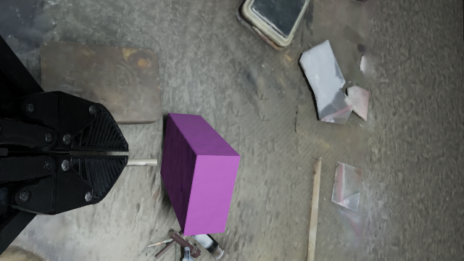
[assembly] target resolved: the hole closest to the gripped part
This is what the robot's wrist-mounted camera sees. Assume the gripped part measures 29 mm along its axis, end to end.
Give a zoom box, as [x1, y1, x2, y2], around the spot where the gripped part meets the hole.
[110, 110, 210, 210]
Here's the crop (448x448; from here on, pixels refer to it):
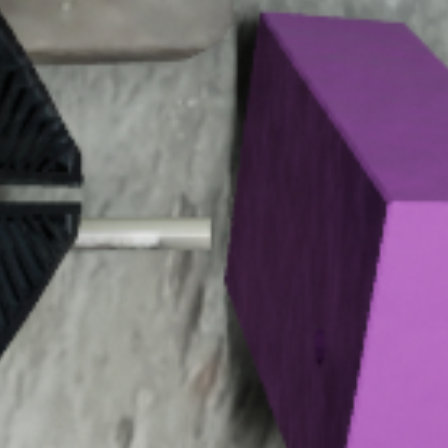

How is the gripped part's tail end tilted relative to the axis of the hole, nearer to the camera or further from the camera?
further

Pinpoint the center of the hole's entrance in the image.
(320, 345)

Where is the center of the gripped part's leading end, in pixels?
(210, 233)

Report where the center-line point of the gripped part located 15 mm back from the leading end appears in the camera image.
(103, 234)

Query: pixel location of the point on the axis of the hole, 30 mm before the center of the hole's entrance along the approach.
(111, 351)

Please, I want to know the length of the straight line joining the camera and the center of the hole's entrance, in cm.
20.5 cm

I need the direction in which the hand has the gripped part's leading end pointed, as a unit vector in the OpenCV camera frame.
[0.97, 0.02, 0.24]

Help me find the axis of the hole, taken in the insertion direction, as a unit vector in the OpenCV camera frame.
[0.90, 0.06, 0.42]

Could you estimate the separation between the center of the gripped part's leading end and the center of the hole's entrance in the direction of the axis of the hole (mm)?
16.6 mm

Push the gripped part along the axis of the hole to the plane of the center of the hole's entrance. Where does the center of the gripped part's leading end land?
(320, 234)

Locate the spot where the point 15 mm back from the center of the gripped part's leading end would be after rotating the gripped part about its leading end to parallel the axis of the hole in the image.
(104, 232)
